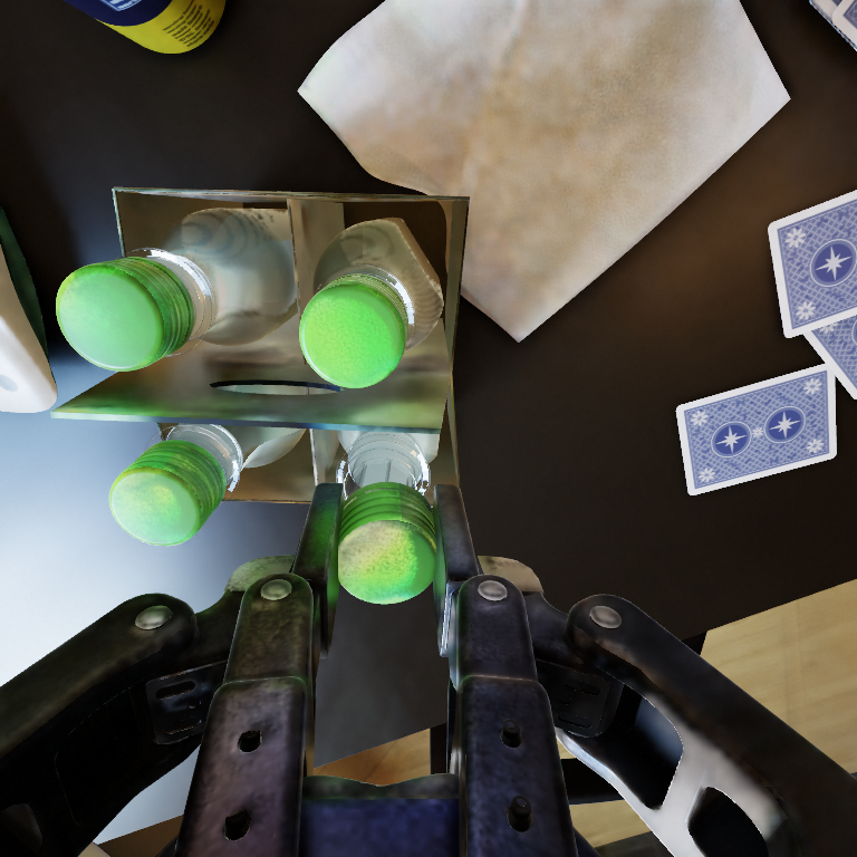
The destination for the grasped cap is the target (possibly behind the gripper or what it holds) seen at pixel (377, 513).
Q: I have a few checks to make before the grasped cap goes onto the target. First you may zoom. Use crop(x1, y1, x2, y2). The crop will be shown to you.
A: crop(320, 450, 460, 590)
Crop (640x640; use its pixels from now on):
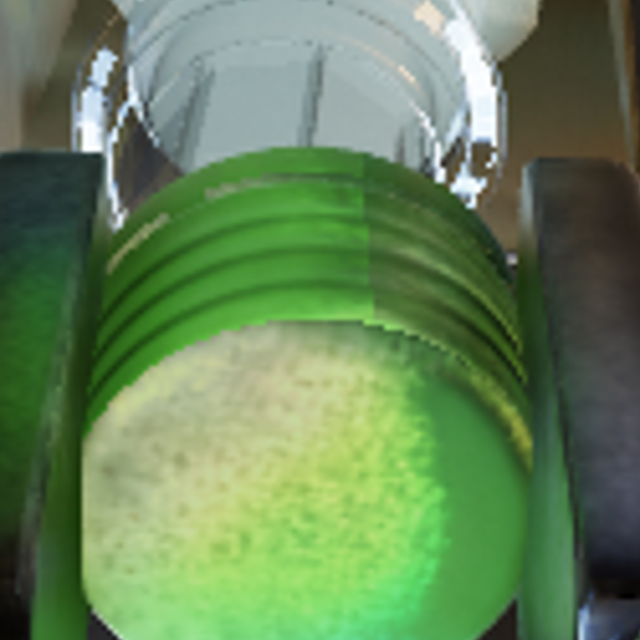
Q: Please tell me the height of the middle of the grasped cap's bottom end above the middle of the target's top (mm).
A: 4.9 mm
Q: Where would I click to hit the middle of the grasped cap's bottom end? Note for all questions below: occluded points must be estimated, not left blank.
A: (301, 332)
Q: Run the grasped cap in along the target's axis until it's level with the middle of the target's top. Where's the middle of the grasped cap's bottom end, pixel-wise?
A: (307, 287)
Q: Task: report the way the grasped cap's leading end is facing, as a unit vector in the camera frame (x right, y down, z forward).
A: [-0.09, -0.41, 0.91]
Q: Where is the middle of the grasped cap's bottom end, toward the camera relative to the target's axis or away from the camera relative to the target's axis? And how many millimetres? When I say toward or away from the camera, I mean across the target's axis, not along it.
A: Toward, 0.6 mm
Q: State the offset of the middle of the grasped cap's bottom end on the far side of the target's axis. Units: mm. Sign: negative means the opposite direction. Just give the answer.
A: -0.6
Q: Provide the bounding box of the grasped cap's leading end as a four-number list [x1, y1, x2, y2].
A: [77, 141, 520, 509]
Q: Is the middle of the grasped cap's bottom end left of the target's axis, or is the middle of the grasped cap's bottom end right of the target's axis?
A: Right
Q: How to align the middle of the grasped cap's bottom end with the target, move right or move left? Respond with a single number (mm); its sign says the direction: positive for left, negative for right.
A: 2.6
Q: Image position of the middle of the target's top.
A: (263, 289)
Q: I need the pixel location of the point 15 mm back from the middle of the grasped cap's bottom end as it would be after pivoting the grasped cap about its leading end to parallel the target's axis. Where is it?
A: (280, 489)
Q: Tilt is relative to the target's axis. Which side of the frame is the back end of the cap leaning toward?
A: Right
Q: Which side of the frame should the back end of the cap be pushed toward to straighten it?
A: Left
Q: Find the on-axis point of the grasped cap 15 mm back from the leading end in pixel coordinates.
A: (306, 495)
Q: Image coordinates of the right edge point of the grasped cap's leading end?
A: (519, 350)
